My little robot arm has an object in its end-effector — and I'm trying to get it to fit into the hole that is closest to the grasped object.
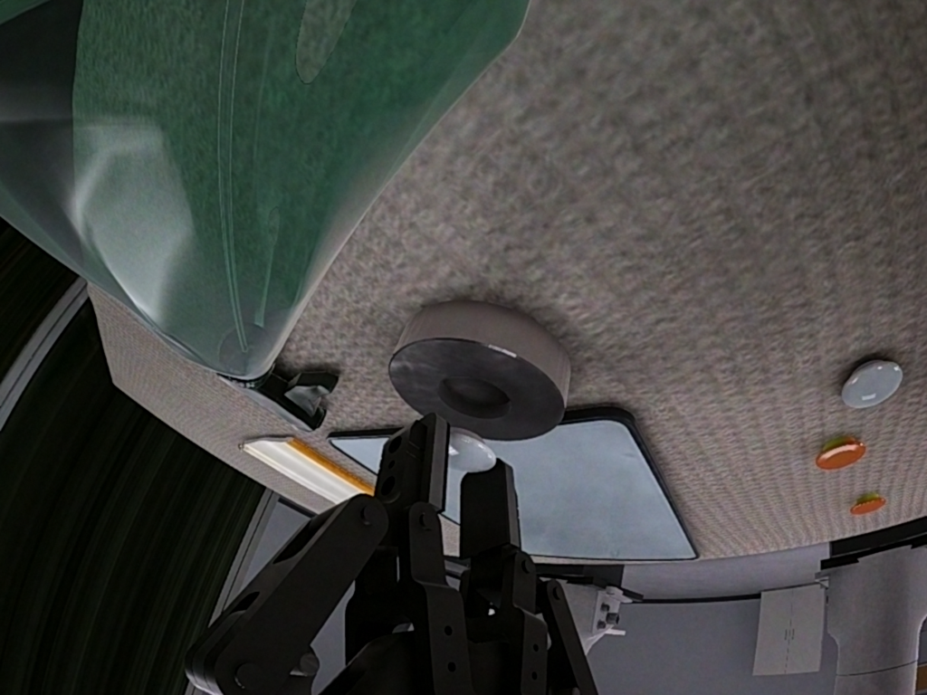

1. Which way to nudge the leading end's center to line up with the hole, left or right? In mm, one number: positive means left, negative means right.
0
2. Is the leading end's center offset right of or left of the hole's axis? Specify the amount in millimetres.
0 mm
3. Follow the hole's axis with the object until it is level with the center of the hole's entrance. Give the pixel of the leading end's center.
(472, 402)
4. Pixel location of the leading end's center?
(460, 440)
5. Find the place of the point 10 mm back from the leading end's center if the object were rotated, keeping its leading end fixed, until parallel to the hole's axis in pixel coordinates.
(453, 463)
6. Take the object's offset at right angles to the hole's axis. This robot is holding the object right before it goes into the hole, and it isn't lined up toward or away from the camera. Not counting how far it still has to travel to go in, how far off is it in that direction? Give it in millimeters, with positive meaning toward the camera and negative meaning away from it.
-3 mm
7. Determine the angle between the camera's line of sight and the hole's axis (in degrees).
60°
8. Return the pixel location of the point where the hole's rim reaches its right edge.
(510, 409)
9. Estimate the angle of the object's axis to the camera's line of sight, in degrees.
65°
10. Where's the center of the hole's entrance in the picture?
(473, 398)
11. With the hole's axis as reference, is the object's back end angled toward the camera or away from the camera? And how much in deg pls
Toward, 2°
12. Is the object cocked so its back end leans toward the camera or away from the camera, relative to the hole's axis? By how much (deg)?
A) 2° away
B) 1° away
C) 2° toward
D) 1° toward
C
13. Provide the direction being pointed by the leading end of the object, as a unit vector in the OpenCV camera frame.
[0.25, -0.75, 0.61]
